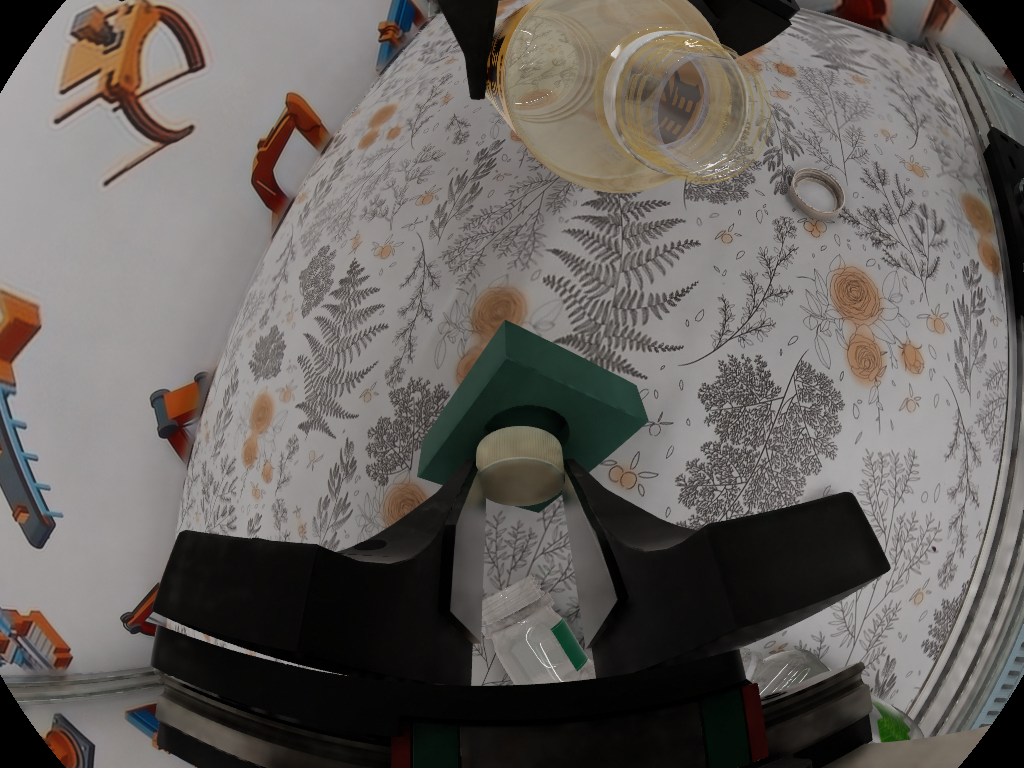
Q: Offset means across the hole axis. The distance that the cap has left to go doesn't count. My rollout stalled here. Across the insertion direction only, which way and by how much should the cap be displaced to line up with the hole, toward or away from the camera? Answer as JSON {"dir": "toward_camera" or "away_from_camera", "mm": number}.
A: {"dir": "toward_camera", "mm": 4}

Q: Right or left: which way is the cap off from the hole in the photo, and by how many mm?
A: Left, 3 mm
